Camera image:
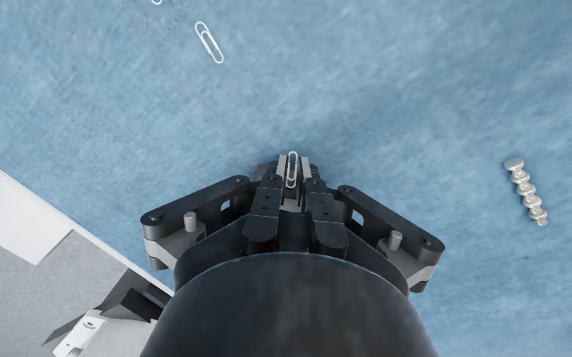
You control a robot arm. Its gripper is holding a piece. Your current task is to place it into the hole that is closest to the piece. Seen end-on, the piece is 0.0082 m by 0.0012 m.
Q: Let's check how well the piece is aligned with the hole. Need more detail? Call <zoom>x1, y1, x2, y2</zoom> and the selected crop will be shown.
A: <zoom>230, 140, 330, 240</zoom>
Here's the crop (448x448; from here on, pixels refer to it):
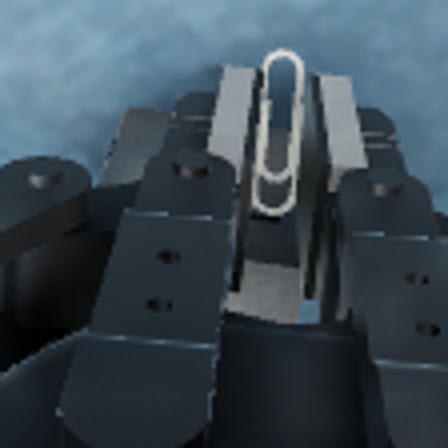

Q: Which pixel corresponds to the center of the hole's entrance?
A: (254, 216)

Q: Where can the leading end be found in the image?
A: (271, 214)

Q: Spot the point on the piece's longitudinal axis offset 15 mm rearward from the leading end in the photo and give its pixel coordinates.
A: (280, 129)

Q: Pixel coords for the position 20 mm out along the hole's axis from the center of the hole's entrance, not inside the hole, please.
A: (271, 115)

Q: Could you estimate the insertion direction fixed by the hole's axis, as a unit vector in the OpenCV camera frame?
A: [-0.14, 0.86, 0.50]

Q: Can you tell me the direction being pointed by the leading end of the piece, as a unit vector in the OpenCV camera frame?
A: [-0.09, 0.98, 0.19]

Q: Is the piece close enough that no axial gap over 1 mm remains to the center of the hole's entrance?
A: Yes

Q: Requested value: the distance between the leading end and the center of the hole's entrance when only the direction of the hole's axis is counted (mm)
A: 0.9 mm

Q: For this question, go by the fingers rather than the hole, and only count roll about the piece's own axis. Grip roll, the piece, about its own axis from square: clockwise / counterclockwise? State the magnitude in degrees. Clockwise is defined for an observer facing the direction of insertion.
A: Can't tell exactly from this view: somewhere between 29° clockwise and 9° counterclockwise. A closer look or another angle would help.

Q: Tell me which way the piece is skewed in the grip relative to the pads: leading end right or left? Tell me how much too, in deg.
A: 0°

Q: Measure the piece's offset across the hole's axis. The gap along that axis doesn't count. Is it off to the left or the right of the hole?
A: right

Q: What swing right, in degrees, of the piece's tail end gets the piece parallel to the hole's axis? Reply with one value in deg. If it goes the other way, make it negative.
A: 4

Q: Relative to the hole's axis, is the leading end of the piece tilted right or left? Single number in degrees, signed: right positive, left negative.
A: 4

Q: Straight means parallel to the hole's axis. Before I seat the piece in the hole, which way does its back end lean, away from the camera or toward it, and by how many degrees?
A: Away from the camera, by 19 degrees.

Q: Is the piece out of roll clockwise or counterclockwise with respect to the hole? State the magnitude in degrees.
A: Unclear from this view: probably between 11° clockwise and 26° counterclockwise. I'd look again from closer, or from another side.
